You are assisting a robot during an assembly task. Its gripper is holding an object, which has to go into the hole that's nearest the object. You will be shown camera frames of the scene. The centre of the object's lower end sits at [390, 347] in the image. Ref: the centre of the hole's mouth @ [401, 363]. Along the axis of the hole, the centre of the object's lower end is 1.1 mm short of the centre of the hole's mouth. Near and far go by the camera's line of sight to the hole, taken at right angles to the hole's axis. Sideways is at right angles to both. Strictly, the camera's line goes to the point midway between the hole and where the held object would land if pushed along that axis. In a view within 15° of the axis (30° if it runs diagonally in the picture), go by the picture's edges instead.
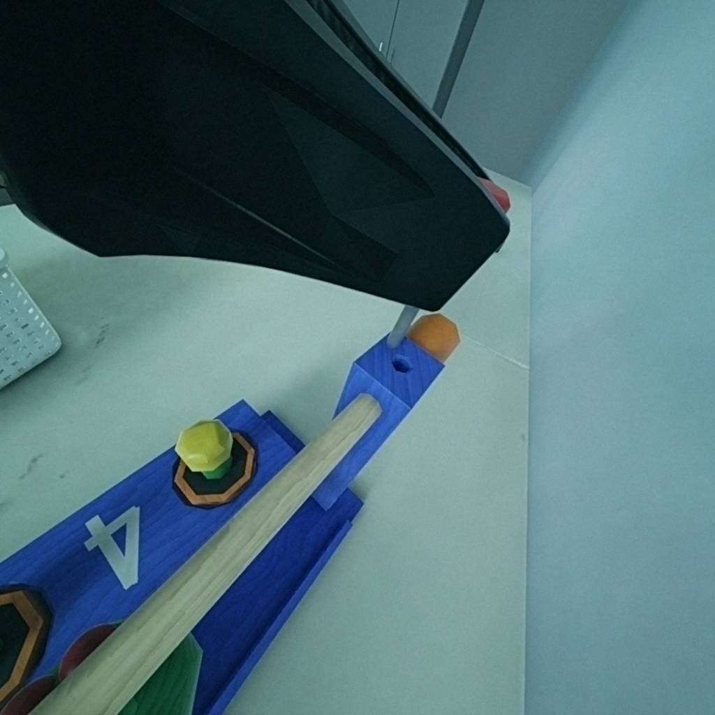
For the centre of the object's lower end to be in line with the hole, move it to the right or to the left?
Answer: right
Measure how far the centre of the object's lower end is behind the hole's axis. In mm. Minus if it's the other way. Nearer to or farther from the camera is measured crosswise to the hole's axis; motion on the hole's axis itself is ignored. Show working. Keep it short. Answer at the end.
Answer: Leading end at [390, 347], hole at [401, 363]
Gap along the axis ≈ 1.1 mm
Pushed straight in, it lands at [389, 349]
Its miss has a component of 6.5 px away from the viewer
Scale that way ≈ 2.17 px/mm
Offset = 6.5 / 2.17 = 3.0 mm
Answer: +3.0
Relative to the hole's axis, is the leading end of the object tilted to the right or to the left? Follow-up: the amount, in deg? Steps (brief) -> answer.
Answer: Leading end at [390, 347]
10 mm back along its center line: [401, 325]
If it were straight, that would be at [401, 325]
The difference has a component of 0.9 px to the right
At about 3.37 px/mm, that's 0.9 / 3.37 = 0.3 mm
Its rear end leans asin(0.3 / 10) = 2° that way, so its leading end points to the left
Answer: left, 2°
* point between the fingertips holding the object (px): [463, 243]
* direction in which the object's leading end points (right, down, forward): [-0.26, 0.61, 0.75]
